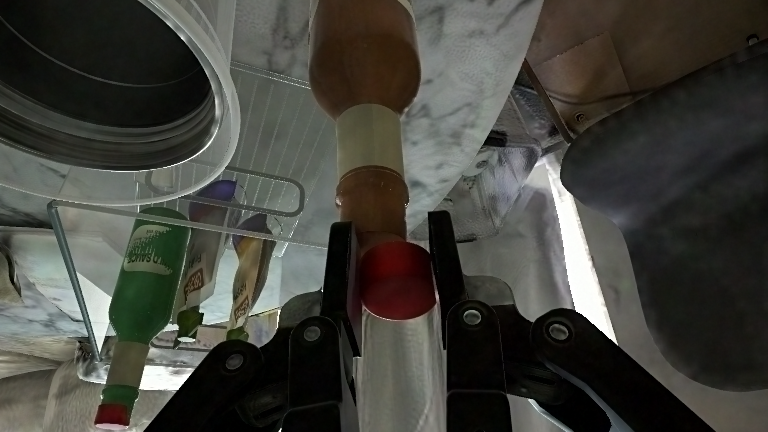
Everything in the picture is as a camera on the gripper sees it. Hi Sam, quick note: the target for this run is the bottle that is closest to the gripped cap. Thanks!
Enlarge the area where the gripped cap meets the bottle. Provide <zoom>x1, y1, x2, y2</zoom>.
<zoom>300, 160, 470, 330</zoom>
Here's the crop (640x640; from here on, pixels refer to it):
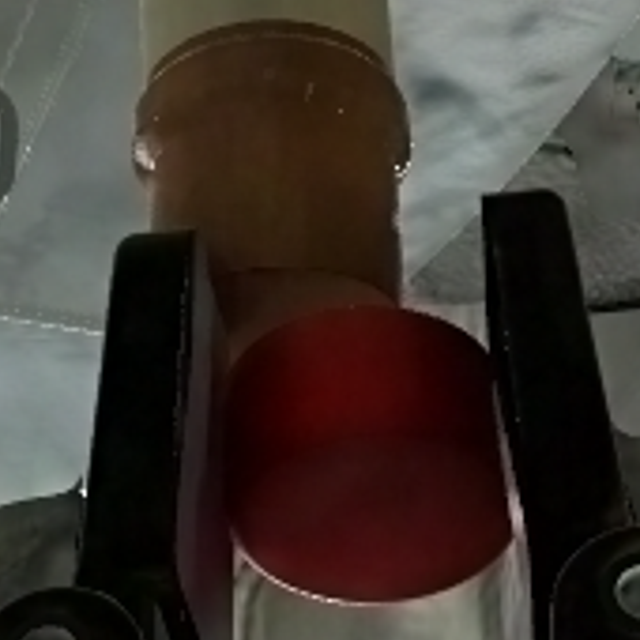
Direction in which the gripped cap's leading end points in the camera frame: [-0.01, -0.71, 0.70]
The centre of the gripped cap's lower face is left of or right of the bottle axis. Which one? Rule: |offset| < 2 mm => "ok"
Right
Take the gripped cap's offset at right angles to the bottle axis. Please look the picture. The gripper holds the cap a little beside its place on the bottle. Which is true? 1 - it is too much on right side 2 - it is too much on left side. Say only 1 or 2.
1
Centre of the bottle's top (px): (279, 333)
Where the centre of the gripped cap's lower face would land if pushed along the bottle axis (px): (358, 316)
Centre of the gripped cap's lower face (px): (363, 403)
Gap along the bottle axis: 8.5 mm
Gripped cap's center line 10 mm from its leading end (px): (366, 500)
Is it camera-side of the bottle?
Yes.
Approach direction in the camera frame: [-0.03, -0.84, 0.55]
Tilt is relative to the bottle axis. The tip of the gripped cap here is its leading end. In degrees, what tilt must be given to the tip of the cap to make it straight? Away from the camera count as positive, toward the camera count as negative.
-11.8°
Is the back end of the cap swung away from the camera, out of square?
No
